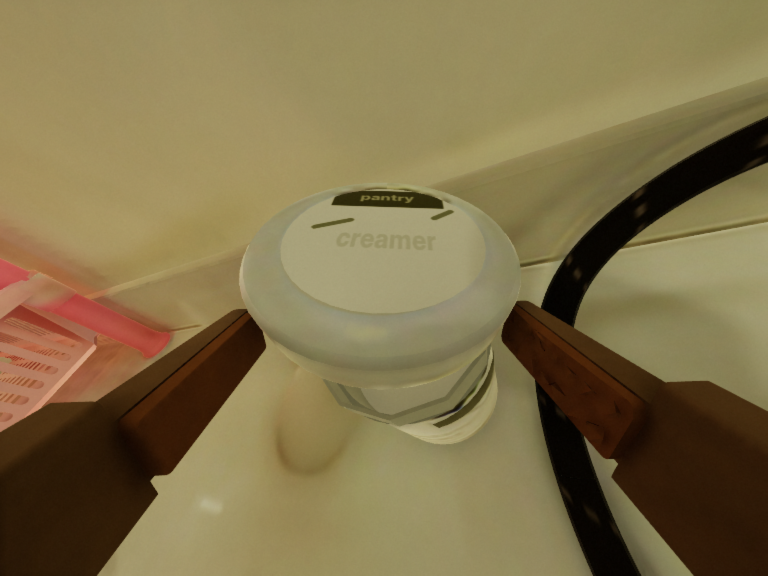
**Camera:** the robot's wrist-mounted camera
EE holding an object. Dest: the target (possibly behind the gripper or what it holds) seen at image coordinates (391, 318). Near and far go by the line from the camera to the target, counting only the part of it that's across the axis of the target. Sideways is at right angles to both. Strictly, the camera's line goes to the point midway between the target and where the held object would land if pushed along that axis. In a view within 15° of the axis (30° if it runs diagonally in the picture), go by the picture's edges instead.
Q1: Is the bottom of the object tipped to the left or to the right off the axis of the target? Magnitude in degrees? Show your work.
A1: Bottom at (382, 271)
10 mm back along its center line: (382, 251)
If it were straight, that would be at (372, 253)
The difference has a component of 9.1 px to the right
At about 2.81 px/mm, that's 9.1 / 2.81 = 3.2 mm
Its upper end leans asin(3.2 / 10) = 19° that way, so its bottom points to the left
Answer: left, 19°
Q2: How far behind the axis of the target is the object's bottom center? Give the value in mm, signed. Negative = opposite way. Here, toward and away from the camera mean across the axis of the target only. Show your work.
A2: Bottom at (382, 271), target at (391, 318)
Gap along the axis ≈ 25.1 mm
Pushed straight on, it lands at (401, 307)
Its miss has a component of 4.3 px away from the viewer
Scale that way ≈ 1.72 px/mm
Offset = 4.3 / 1.72 = 2.5 mm
Answer: 2.5
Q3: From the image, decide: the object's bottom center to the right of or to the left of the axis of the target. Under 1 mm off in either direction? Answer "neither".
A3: right
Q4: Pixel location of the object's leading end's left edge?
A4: (260, 310)
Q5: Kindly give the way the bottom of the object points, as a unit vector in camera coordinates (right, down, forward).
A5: [0.01, 0.67, 0.75]
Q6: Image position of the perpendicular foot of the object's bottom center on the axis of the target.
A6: (369, 284)
